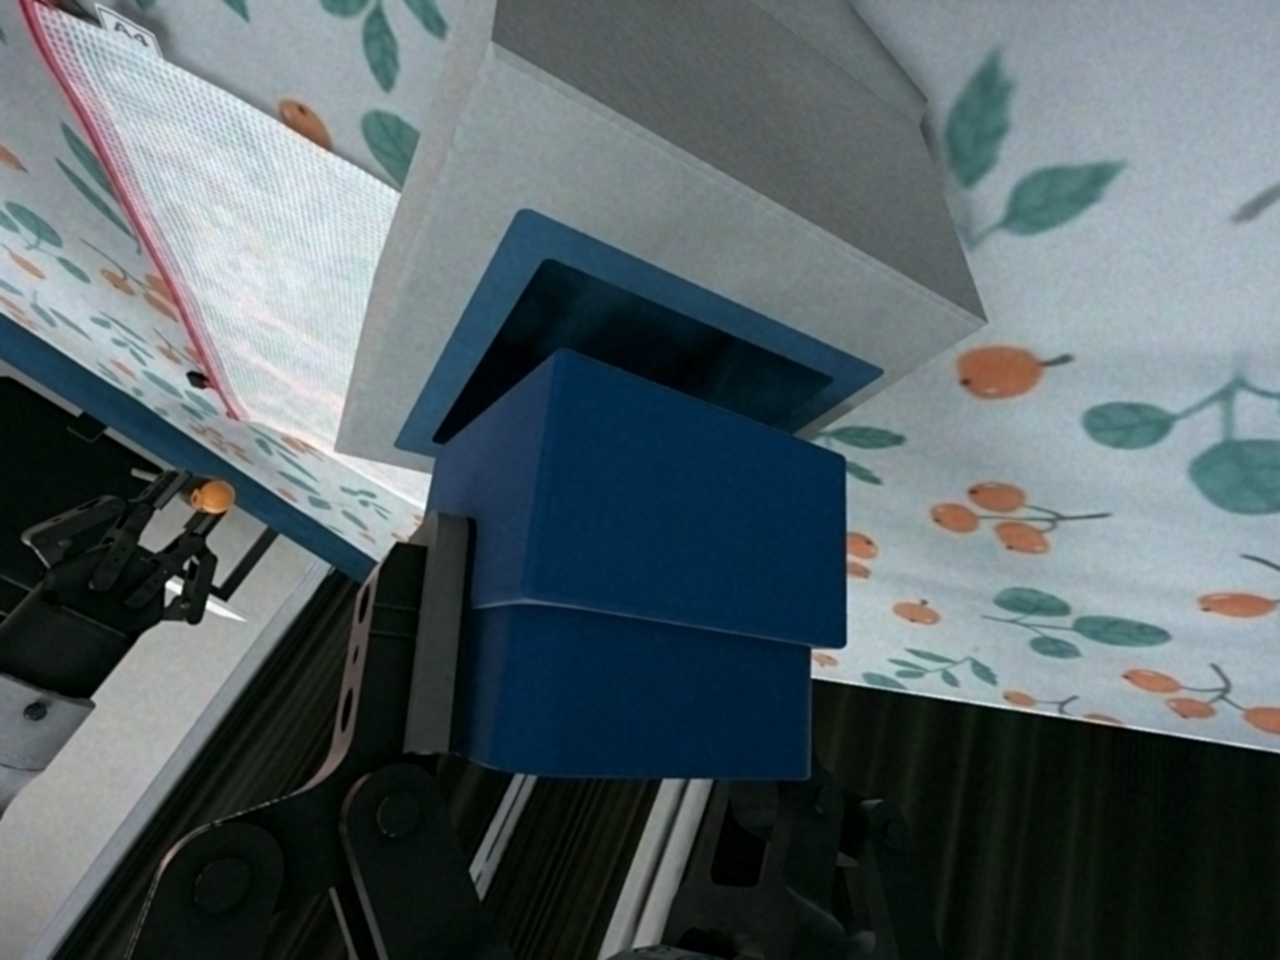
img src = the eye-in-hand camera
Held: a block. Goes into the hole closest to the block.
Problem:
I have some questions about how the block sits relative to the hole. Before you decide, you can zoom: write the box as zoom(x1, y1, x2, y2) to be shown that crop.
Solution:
zoom(250, 150, 1040, 940)
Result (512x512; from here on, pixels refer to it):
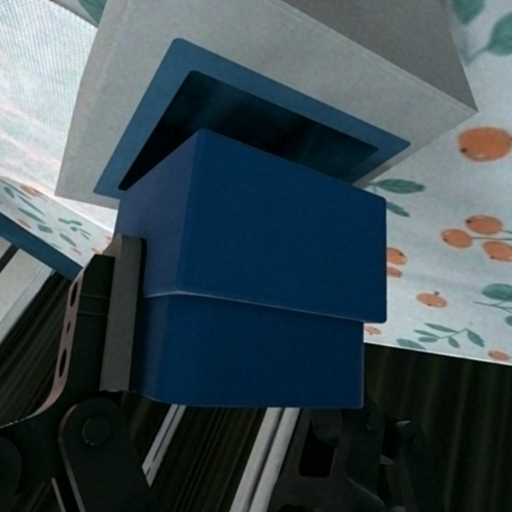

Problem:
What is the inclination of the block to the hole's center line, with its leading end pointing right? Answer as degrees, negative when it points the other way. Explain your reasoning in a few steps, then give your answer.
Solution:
Leading end at [244, 195]
50 mm back along its center line: [227, 357]
If it were straight, that would be at [247, 355]
The difference has a component of 19.8 px left
At about 3.6 px/mm, that's 19.8 / 3.6 = 5.5 mm
Its back end leans asin(5.5 / 50) = 6° that way, so its leading end points right
So: 6

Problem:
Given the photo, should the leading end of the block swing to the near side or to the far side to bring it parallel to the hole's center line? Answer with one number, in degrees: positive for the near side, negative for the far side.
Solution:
-10

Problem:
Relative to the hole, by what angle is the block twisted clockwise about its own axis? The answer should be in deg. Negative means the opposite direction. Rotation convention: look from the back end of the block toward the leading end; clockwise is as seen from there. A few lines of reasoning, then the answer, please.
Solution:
Across its leading end, its midline runs from [152, 166] to [318, 218]
Matched to the hole, that would run from [150, 167] to [320, 217]
So it's rolled about 2° clockwise
So: 2

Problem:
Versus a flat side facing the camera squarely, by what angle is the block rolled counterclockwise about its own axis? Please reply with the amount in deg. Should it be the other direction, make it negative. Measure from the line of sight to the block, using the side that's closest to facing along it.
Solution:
-30

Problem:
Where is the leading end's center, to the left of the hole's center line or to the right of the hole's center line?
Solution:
Right

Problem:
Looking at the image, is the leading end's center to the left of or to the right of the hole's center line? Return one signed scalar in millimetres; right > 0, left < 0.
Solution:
1.4

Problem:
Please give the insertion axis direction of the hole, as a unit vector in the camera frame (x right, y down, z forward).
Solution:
[-0.02, -0.88, 0.47]

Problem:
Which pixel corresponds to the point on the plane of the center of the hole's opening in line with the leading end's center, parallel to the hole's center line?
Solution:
[244, 171]
